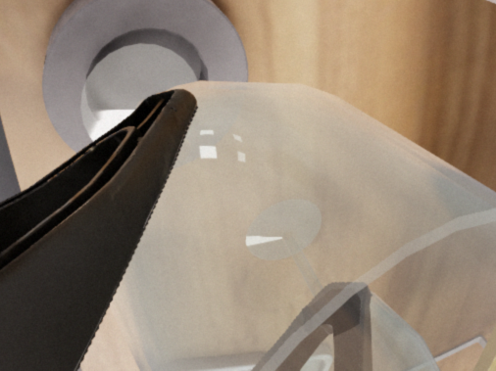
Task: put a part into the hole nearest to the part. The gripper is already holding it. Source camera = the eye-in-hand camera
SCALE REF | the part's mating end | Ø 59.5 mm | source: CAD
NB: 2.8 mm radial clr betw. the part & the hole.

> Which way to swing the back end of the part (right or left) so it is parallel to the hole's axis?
Left
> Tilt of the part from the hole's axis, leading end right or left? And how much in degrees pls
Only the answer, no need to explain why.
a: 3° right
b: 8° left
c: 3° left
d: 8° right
b
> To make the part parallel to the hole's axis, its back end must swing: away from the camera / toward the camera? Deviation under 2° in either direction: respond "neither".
Away
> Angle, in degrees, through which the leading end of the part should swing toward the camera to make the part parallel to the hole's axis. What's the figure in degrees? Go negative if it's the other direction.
+11
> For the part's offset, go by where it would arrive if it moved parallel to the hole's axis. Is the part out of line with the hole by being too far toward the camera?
Yes
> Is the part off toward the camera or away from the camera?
toward the camera
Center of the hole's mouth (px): (147, 87)
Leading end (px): (142, 104)
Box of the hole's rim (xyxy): [85, 27, 208, 141]
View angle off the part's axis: 18°
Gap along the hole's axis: 21.4 mm
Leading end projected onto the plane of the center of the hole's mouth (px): (137, 86)
